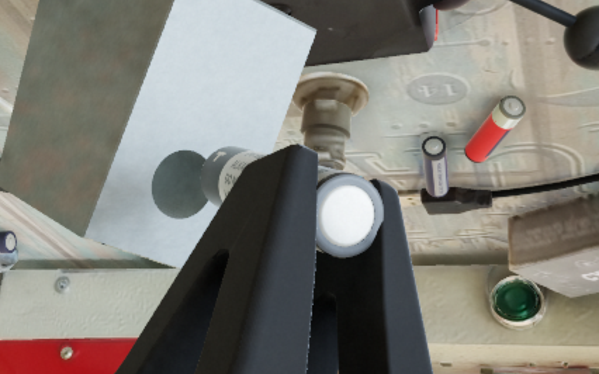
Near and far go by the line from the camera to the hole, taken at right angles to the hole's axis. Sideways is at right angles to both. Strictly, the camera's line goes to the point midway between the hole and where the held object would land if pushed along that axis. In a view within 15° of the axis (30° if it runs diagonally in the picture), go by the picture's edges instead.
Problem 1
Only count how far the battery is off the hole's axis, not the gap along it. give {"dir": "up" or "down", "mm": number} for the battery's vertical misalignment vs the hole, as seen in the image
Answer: {"dir": "up", "mm": 4}
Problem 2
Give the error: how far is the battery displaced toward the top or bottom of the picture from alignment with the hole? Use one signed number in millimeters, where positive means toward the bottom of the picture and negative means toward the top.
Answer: -4 mm
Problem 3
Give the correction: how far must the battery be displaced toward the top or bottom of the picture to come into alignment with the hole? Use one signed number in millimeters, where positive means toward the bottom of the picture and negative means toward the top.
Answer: +4 mm
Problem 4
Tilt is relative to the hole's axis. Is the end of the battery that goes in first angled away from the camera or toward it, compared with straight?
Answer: away
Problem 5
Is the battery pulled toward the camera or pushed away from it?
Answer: pulled
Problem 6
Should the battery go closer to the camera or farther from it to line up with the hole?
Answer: Farther
